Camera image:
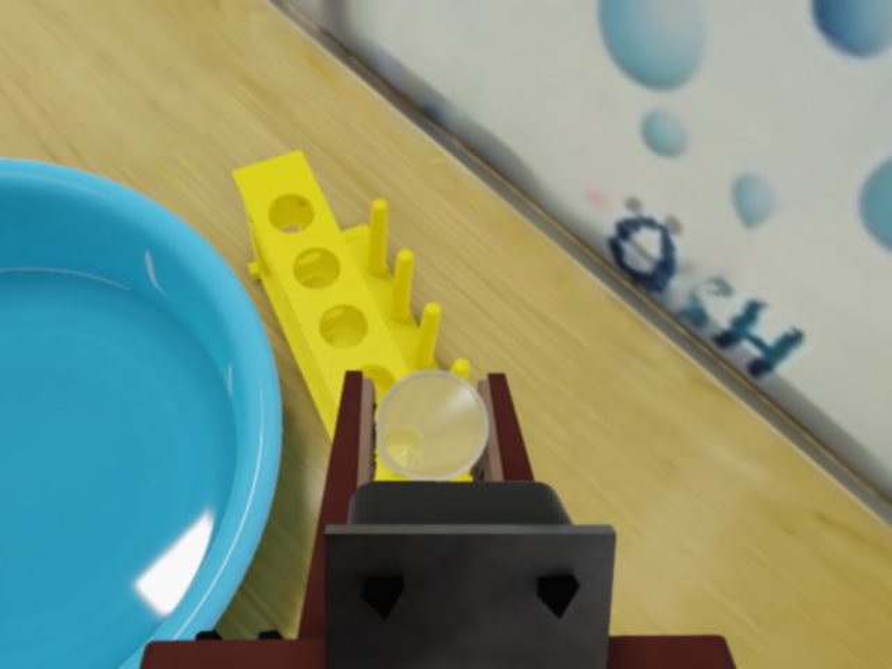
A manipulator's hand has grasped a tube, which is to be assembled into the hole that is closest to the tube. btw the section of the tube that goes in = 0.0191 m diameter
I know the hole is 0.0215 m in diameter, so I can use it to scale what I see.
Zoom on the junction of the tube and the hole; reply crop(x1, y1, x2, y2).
crop(330, 340, 500, 510)
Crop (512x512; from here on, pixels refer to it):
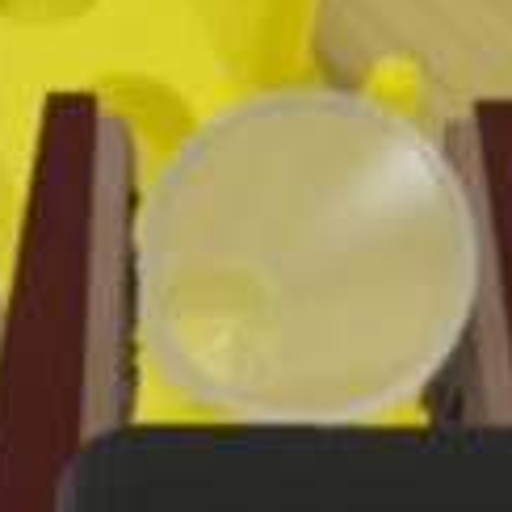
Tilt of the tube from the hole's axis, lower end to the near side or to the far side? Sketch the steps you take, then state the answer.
Lower end at (216, 329)
50 mm back along its center line: (227, 320)
If it were straight, that would be at (242, 212)
The difference has a component of 104.7 px to the near side
At about 8.11 px/mm, that's 104.7 / 8.11 = 12.9 mm
Its upper end leans asin(12.9 / 50) = 15° that way, so its lower end points to the far side
Answer: far side
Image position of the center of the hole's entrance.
(216, 339)
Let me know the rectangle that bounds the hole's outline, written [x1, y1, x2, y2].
[139, 265, 294, 416]
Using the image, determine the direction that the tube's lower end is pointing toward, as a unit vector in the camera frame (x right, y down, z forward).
[-0.08, 0.16, 0.98]
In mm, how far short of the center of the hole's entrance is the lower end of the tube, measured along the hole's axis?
5.3 mm
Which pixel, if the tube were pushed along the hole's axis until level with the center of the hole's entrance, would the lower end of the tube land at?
(214, 340)
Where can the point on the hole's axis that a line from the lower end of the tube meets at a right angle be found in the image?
(219, 329)
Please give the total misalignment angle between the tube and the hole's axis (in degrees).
15
